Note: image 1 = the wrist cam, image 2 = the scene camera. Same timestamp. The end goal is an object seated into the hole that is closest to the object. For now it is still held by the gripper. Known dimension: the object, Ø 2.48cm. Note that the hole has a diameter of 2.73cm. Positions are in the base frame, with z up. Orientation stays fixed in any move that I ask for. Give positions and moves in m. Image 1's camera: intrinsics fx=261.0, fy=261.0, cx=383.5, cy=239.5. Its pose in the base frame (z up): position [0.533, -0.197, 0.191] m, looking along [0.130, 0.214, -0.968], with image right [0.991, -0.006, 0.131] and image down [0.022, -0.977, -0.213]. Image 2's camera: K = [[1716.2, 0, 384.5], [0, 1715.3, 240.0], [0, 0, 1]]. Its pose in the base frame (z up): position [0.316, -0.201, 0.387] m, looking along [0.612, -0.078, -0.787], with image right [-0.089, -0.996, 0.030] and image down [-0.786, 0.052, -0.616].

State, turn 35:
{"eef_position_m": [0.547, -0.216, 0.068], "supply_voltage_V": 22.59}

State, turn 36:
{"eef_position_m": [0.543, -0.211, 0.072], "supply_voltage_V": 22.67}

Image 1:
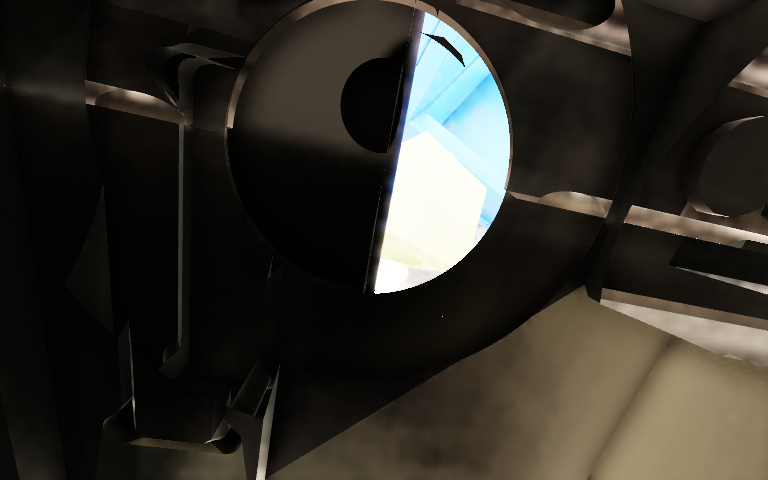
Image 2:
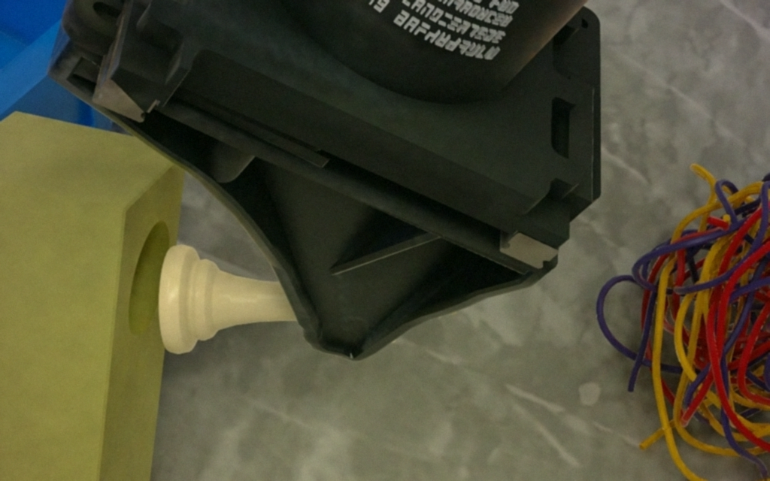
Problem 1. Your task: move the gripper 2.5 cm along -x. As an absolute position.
[0.518, -0.211, 0.072]
